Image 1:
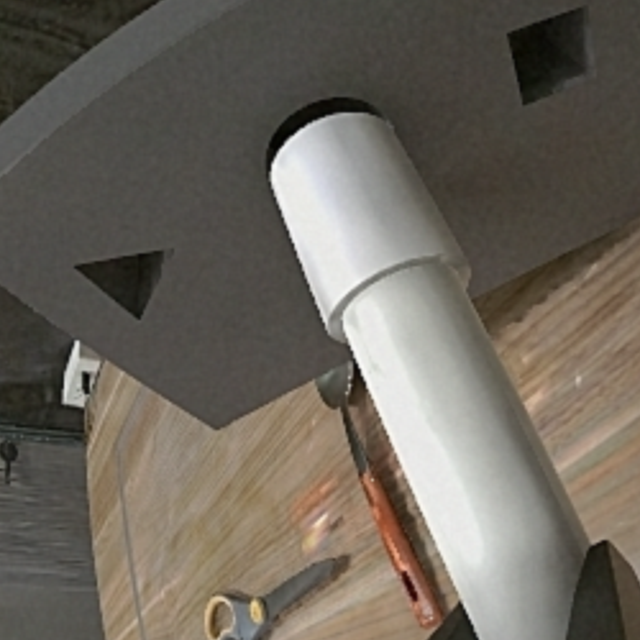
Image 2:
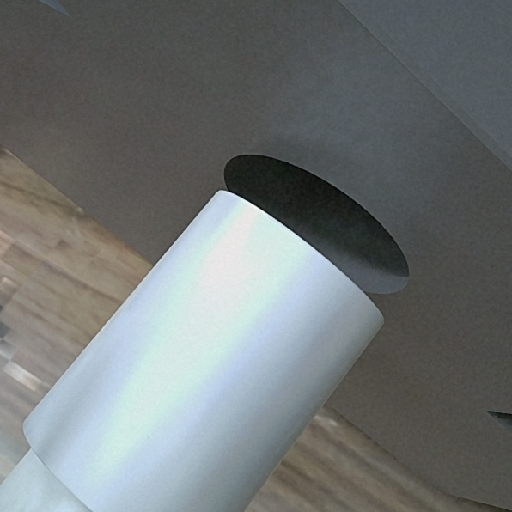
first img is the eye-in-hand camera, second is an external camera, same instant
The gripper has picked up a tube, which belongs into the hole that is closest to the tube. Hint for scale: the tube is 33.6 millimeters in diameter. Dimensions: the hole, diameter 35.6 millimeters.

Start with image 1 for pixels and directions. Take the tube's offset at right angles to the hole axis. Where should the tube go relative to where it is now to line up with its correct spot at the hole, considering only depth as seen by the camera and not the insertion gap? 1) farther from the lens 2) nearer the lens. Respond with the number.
1

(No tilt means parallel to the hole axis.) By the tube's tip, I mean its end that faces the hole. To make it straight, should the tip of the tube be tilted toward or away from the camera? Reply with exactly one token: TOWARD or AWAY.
AWAY

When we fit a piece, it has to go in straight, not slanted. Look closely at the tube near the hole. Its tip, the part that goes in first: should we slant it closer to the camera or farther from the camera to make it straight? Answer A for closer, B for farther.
B
